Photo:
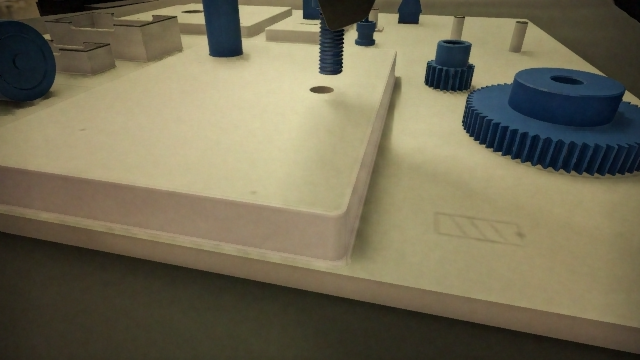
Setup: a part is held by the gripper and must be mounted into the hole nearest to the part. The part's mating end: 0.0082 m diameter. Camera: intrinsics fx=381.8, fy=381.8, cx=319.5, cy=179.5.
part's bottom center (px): [330, 72]
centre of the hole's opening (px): [321, 89]
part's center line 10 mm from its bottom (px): [331, 41]
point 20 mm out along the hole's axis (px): [322, 32]
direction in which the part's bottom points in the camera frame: [-0.02, 0.86, 0.50]
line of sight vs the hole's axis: 72°
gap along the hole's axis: 8.7 mm
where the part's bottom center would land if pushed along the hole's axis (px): [330, 97]
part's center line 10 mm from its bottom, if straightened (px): [331, 41]
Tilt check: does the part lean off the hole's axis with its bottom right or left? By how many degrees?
1° left
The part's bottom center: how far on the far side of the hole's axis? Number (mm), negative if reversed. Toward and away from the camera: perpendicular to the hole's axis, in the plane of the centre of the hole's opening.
-8.4
